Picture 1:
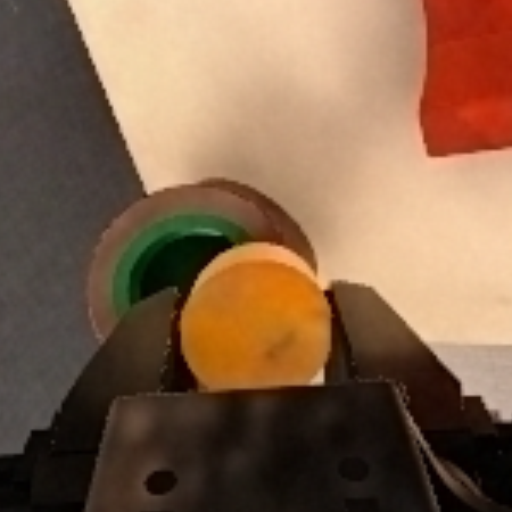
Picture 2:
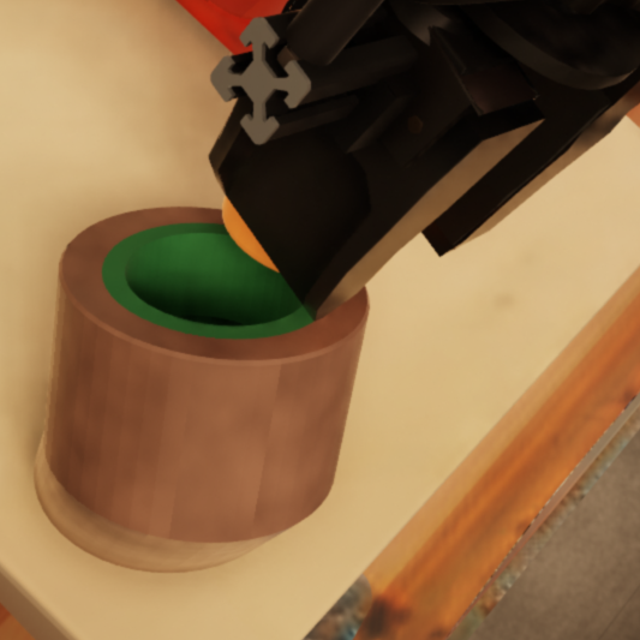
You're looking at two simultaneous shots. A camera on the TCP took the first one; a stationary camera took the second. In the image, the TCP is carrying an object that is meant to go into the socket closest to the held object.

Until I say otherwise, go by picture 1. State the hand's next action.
Tilt the object's rear end 11° toward the top of the picture, pivoting on its leading end. Shift the object 14 mm to the left and 3 mm toward the top of the picture. Then push it straight in.
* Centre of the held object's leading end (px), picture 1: (256, 302)
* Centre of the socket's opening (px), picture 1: (191, 287)
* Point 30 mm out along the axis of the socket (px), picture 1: (172, 287)
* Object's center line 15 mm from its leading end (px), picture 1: (256, 319)
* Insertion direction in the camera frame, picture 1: [-0.01, 0.08, 1.00]
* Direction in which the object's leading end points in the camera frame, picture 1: [-0.03, -0.12, 0.99]
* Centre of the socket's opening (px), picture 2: (216, 276)
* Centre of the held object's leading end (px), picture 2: (302, 232)
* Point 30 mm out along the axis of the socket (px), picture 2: (244, 88)
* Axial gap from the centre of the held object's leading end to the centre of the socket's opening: 5 mm
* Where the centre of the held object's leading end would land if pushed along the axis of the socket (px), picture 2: (297, 262)
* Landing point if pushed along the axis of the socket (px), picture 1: (256, 302)
